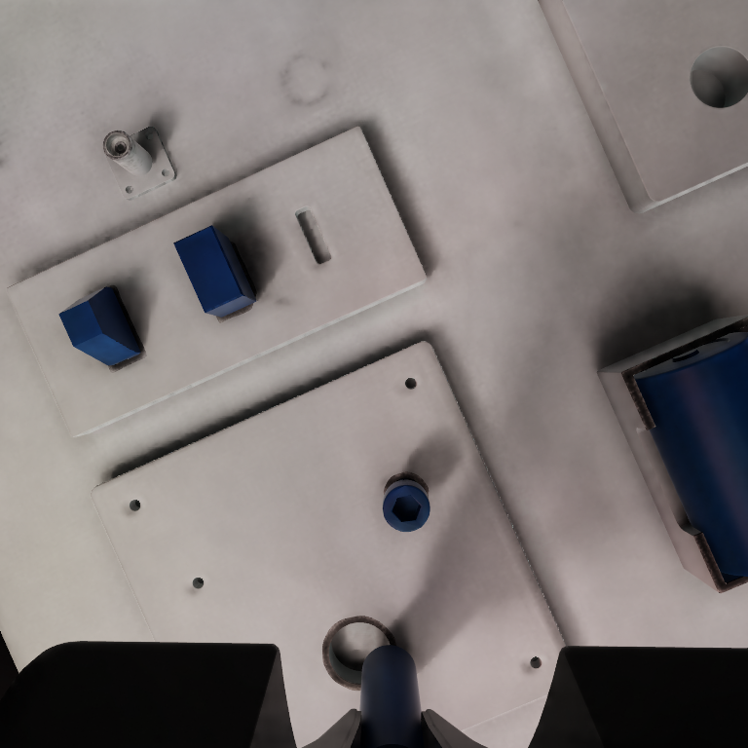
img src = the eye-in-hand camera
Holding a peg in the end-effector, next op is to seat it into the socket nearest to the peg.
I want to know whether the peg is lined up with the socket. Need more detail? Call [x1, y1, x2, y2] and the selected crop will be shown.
[300, 558, 490, 748]
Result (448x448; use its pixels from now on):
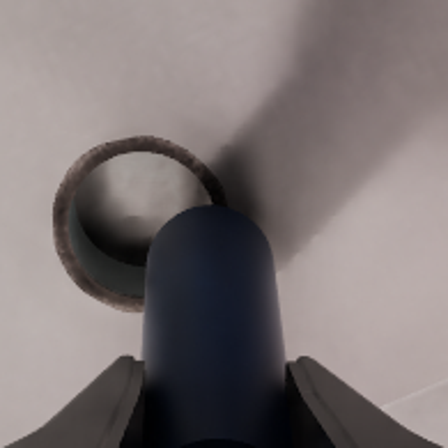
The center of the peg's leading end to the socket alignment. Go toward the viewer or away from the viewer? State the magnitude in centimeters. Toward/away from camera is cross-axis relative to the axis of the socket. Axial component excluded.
Toward, 0.27 cm
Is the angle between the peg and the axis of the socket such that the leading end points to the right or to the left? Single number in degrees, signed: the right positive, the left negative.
-1
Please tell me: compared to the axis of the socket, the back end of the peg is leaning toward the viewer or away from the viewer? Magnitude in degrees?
Toward, 1°
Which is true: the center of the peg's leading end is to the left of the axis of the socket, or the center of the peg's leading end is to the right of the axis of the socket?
Right
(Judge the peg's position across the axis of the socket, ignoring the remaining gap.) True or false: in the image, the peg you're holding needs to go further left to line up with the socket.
True
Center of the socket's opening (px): x=141, y=225
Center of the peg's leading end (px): x=210, y=267
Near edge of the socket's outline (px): x=145, y=151
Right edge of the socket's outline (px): x=216, y=229
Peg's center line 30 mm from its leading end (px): x=214, y=407
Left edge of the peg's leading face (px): x=146, y=264
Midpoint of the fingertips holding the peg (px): x=208, y=394
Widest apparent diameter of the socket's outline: 149 px
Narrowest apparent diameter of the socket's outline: 145 px
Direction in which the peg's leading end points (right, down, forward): [0.01, 0.01, 1.00]
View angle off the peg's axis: 25°
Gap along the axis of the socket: 0.45 cm
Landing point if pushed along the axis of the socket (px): x=210, y=249
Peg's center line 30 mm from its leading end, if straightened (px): x=211, y=414
